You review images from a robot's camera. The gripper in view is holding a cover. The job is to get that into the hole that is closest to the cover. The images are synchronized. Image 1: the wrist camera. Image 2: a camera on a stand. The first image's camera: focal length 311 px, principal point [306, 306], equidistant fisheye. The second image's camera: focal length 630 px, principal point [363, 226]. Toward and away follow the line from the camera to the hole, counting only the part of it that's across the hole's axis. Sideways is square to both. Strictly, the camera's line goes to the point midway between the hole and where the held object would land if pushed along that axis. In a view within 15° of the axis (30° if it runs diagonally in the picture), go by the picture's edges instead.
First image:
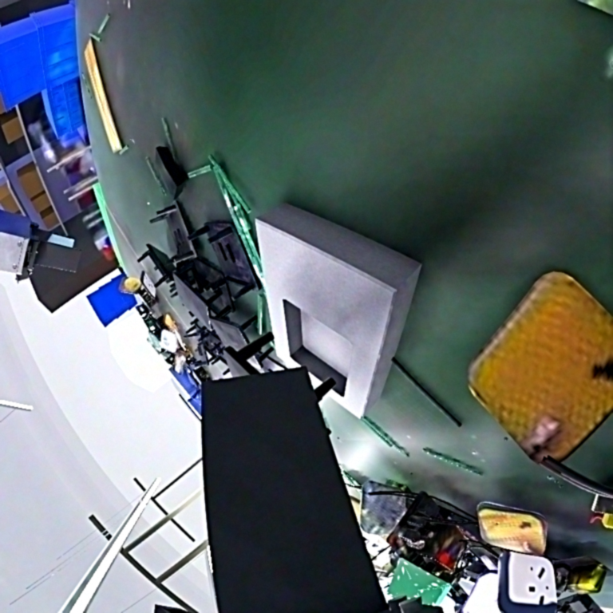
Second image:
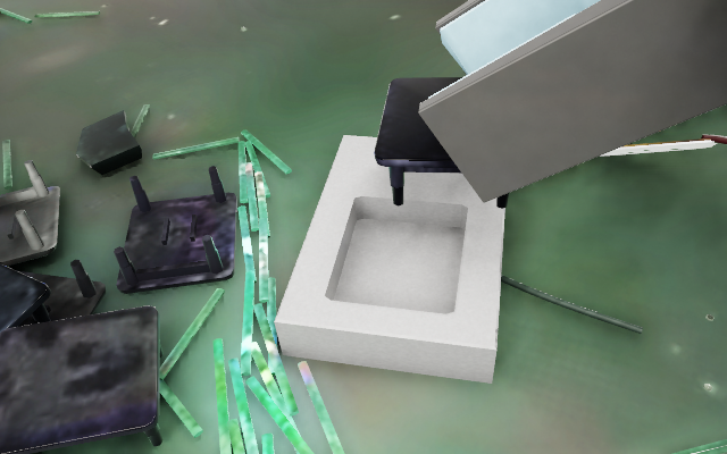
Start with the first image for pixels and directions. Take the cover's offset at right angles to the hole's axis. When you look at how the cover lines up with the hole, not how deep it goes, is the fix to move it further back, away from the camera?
Yes

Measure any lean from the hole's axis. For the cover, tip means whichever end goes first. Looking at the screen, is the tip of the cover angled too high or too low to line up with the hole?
Too low

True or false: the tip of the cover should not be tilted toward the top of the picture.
False

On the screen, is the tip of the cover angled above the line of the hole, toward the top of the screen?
No

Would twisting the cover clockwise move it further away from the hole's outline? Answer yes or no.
No

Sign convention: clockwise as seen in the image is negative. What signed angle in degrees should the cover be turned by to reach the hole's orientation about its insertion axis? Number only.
-3.0

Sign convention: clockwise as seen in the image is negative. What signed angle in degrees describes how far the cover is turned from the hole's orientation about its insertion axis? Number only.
3.0
